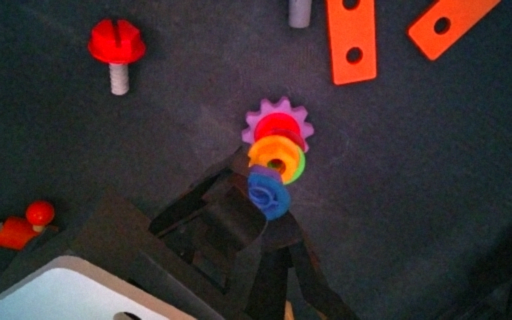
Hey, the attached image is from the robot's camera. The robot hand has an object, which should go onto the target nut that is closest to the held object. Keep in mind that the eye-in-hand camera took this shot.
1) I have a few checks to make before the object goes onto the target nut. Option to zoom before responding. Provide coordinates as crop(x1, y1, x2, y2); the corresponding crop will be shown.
crop(170, 80, 320, 230)
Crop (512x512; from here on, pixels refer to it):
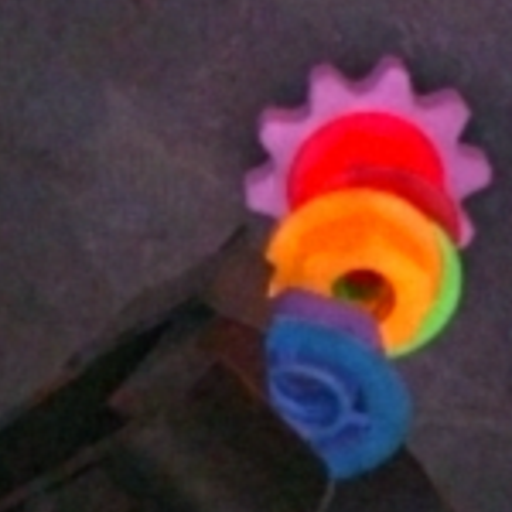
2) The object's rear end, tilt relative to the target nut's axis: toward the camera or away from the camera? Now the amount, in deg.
away, 9°
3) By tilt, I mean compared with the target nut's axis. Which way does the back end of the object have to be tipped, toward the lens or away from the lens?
Toward the lens
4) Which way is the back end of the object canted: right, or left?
It's canted left.
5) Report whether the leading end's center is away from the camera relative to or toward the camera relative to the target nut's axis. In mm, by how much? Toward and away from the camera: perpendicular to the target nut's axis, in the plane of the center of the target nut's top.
toward, 9 mm
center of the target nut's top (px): (360, 300)
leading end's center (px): (312, 350)
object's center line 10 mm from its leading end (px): (301, 393)
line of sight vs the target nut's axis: 30°
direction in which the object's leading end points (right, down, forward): [0.18, -0.62, 0.76]
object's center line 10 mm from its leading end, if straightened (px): (317, 383)
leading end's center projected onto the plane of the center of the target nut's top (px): (299, 268)
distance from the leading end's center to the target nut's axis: 13 mm
